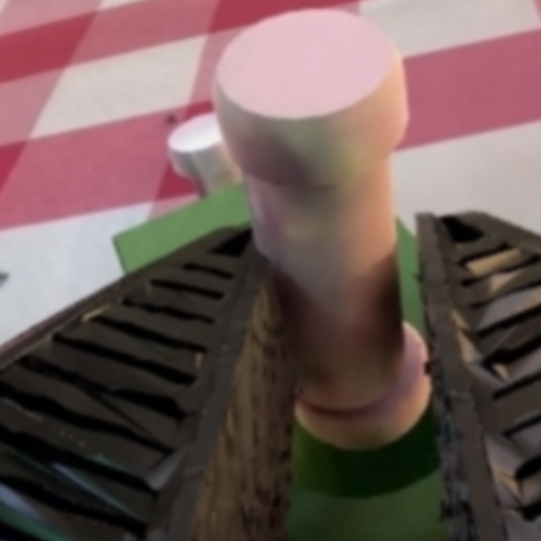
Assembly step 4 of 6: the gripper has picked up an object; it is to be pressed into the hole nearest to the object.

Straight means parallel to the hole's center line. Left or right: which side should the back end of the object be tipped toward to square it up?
Left

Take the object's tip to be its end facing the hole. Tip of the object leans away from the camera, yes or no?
Yes

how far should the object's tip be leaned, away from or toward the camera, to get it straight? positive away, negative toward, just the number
-15°

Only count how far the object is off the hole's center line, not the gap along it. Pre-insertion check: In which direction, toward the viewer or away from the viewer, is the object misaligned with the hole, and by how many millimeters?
Away from the viewer, 1.7 mm

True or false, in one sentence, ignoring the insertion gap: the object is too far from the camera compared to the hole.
True, it is too far from the camera.

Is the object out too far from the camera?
Yes
